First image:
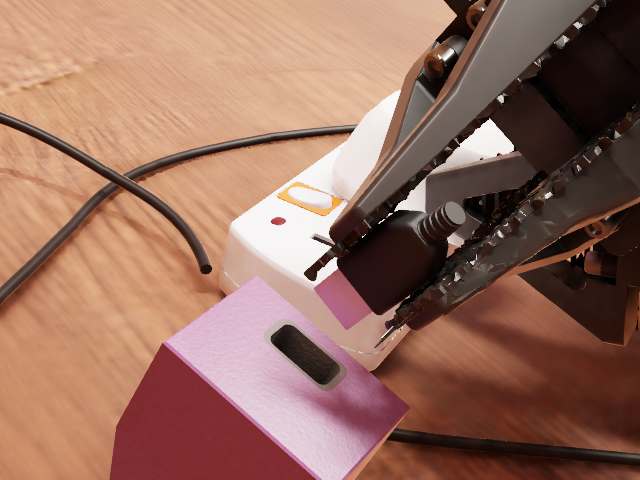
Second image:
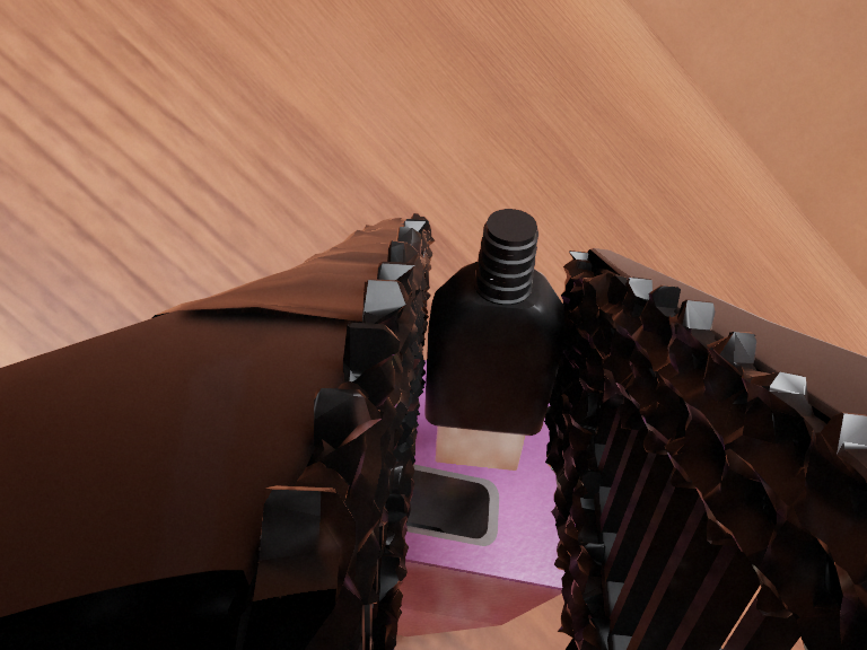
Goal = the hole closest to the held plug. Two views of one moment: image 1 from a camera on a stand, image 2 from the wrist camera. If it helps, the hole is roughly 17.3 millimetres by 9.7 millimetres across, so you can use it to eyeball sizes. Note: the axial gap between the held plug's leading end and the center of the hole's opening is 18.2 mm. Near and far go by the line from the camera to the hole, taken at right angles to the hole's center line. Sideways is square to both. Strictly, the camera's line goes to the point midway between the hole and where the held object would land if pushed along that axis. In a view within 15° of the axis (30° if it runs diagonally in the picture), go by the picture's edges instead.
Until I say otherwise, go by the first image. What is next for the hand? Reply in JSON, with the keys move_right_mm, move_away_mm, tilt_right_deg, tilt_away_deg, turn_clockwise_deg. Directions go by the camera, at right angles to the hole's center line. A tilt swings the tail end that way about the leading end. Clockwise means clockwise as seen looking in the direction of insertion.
{"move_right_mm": 0.6, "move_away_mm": 1.4, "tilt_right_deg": -13, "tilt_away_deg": 9, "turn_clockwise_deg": -1}
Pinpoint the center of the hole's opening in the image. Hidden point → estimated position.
(305, 354)
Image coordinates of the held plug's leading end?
(335, 305)
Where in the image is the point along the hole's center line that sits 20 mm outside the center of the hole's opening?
(343, 297)
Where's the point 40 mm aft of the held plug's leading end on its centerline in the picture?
(445, 220)
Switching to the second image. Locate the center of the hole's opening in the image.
(439, 502)
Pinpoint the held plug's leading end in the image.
(476, 453)
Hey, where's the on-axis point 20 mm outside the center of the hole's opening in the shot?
(478, 457)
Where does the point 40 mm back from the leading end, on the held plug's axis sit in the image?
(508, 249)
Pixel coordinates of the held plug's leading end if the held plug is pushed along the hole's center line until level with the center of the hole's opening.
(442, 494)
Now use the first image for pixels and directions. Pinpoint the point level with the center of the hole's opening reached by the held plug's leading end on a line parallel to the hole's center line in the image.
(301, 356)
